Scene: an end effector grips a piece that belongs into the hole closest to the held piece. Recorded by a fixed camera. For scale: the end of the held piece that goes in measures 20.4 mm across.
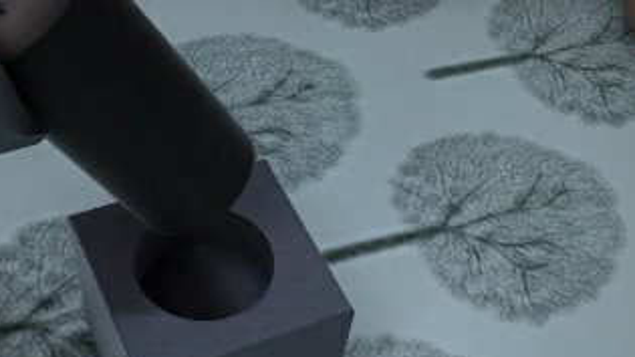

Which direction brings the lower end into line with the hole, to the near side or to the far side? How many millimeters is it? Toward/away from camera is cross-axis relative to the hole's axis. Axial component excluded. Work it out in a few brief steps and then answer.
Lower end at (195, 176), hole at (204, 261)
Gap along the axis ≈ 13.6 mm
Pushed straight in, it lands at (195, 232)
Its miss has a component of 28.8 px to the far side
Scale that way ≈ 5.09 px/mm
Offset = 28.8 / 5.09 = 5.7 mm
So: 5.7 mm to the near side

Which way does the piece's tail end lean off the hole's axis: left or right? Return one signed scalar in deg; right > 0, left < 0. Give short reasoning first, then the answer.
Lower end at (195, 176)
30 mm back along its center line: (61, 43)
If it were straight, that would be at (196, 14)
The difference has a component of 136.8 px left
At about 8.29 px/mm, that's 136.8 / 8.29 = 16.5 mm
Its tail end leans asin(16.5 / 30) = 33° that way, so its lower end points right
So: -33

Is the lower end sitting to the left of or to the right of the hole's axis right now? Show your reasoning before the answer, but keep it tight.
Lower end at (195, 176), hole at (204, 261)
Gap along the axis ≈ 13.6 mm
Pushed straight in, it lands at (195, 232)
Its miss has a component of 9.7 px left
Scale that way ≈ 6.36 px/mm
Offset = 9.7 / 6.36 = 1.5 mm
So: left
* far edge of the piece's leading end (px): (195, 125)
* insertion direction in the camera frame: [-0.10, 0.56, 0.82]
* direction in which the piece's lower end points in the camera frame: [0.46, 0.45, 0.76]
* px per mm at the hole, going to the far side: 5.2
